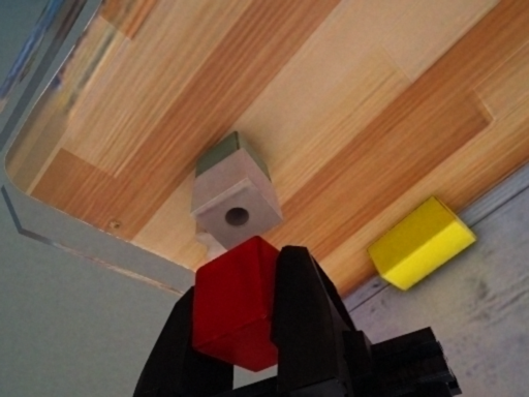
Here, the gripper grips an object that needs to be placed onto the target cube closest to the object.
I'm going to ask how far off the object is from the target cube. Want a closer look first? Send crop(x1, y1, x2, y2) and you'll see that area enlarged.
crop(130, 140, 380, 390)
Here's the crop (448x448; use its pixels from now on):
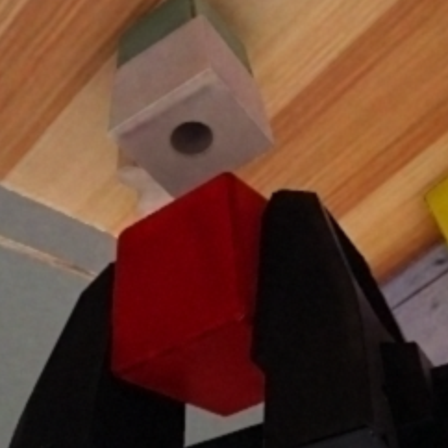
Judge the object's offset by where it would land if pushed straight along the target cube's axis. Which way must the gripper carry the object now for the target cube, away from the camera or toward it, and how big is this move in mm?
Toward the camera, 1.1 mm.
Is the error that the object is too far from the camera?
Yes
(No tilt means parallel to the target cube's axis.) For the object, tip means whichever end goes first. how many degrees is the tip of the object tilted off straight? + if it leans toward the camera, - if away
+9°
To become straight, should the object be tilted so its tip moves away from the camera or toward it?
It should be tilted so its tip moves away from the camera.
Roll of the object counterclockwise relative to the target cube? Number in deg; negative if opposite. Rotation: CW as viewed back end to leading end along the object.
6
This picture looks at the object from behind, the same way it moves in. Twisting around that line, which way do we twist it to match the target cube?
Clockwise.
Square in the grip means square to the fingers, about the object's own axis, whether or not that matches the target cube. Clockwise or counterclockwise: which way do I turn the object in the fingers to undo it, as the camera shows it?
clockwise
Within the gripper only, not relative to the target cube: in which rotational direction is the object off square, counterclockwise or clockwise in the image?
Counterclockwise
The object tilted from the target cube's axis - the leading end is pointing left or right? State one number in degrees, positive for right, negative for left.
3
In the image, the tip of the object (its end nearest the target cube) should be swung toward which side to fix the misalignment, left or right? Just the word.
left
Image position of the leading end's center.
(220, 232)
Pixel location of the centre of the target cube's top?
(193, 141)
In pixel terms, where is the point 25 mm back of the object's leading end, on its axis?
(229, 352)
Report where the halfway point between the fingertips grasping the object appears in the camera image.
(222, 259)
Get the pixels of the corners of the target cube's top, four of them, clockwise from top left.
(103, 135), (211, 67), (278, 147), (178, 205)
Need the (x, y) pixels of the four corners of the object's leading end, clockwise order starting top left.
(115, 231), (229, 164), (319, 233), (212, 285)
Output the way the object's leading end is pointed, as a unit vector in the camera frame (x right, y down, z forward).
[-0.09, -0.69, 0.72]
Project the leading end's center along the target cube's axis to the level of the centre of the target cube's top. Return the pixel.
(207, 143)
